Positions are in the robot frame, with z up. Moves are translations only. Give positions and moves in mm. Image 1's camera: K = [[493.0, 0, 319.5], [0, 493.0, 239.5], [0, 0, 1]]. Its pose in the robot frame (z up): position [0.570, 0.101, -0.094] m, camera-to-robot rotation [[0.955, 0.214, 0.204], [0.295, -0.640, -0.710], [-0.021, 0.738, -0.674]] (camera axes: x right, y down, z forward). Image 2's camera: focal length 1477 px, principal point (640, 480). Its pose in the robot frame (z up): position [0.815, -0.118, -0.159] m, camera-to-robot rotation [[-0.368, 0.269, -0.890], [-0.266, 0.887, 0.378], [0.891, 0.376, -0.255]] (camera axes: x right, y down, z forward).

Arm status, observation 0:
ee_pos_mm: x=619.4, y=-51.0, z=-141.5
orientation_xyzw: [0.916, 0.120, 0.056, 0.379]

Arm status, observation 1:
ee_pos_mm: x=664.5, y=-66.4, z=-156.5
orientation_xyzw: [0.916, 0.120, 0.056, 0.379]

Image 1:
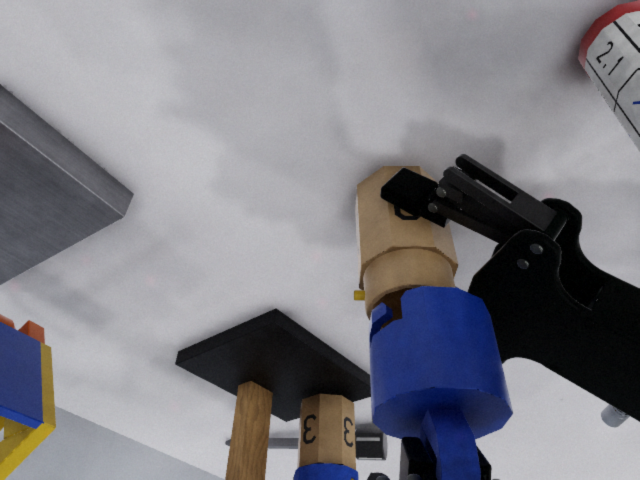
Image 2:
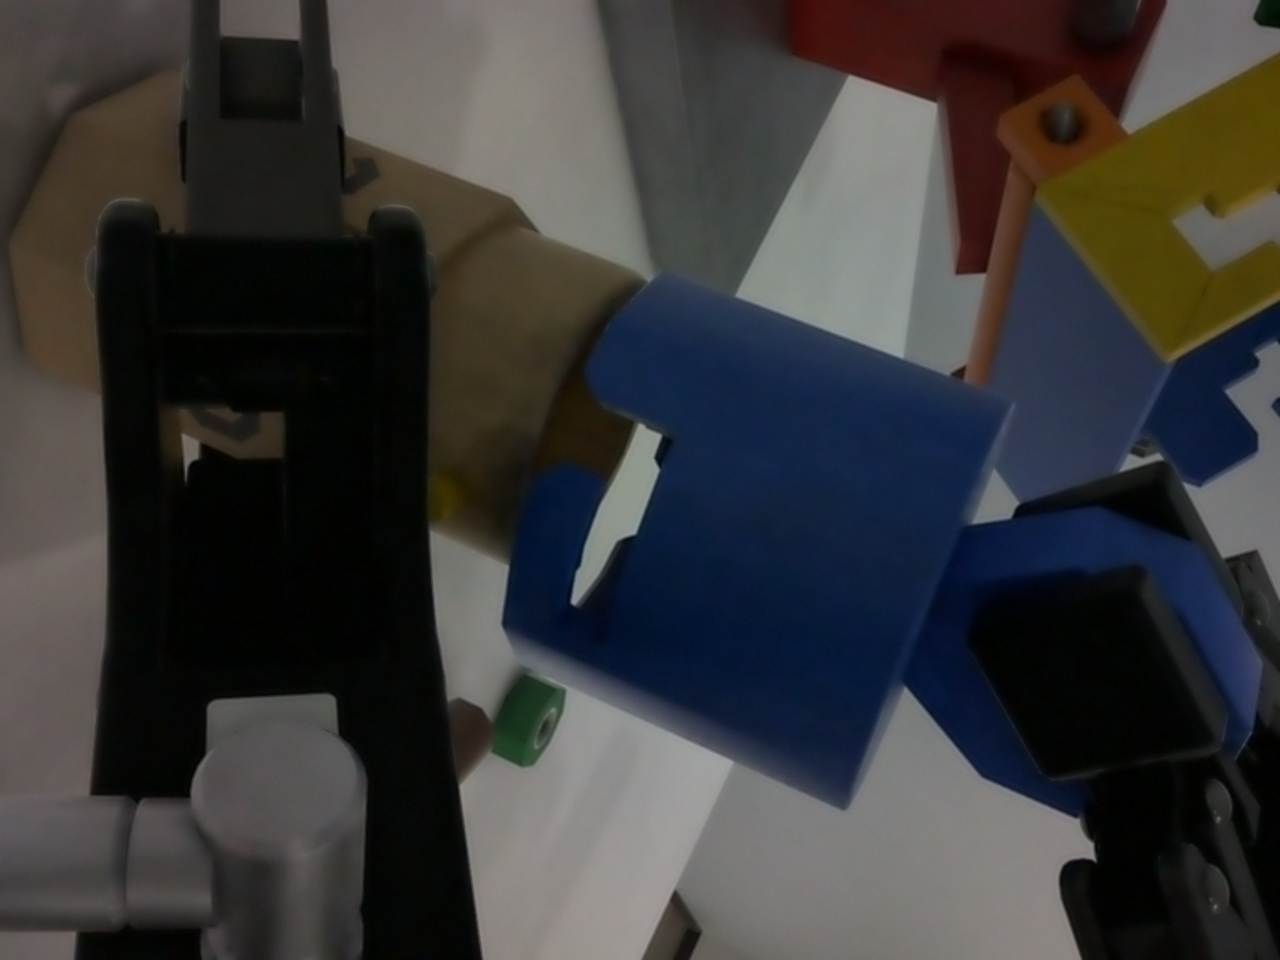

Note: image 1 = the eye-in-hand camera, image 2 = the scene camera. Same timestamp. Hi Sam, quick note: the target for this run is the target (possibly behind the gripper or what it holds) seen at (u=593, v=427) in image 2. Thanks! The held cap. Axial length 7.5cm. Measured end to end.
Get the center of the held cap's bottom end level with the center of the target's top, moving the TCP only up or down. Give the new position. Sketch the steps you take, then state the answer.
Now at x=664.5, y=-66.4, z=-156.5
Move by x=0.0, y=0.0, z=-4.6
x: 664.5 + 0.0 = 664.5
y: -66.4 + 0.0 = -66.4
z: -156.5 - 4.6 = -161.1
=> x=664.5, y=-66.4, z=-161.1
